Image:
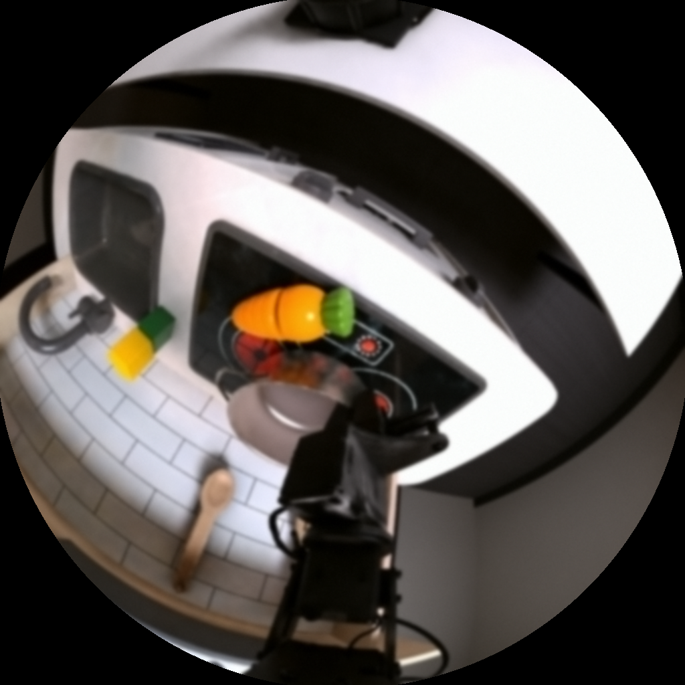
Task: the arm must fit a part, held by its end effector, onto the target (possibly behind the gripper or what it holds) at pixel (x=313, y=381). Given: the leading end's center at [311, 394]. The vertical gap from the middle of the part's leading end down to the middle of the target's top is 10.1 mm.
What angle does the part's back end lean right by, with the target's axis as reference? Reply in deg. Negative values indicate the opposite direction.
1

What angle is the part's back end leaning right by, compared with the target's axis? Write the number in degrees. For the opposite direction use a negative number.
1

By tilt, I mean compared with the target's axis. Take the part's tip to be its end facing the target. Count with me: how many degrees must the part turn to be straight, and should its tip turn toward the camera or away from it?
5 degrees, toward the camera.

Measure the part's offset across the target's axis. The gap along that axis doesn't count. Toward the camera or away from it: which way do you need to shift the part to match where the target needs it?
Toward

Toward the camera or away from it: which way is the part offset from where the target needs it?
Away

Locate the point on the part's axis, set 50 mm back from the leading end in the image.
[297, 437]

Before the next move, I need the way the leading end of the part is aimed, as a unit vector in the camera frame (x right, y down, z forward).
[0.13, -0.52, 0.84]

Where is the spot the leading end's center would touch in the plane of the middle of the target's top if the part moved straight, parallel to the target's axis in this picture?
[313, 387]

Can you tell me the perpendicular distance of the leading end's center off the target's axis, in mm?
9 mm
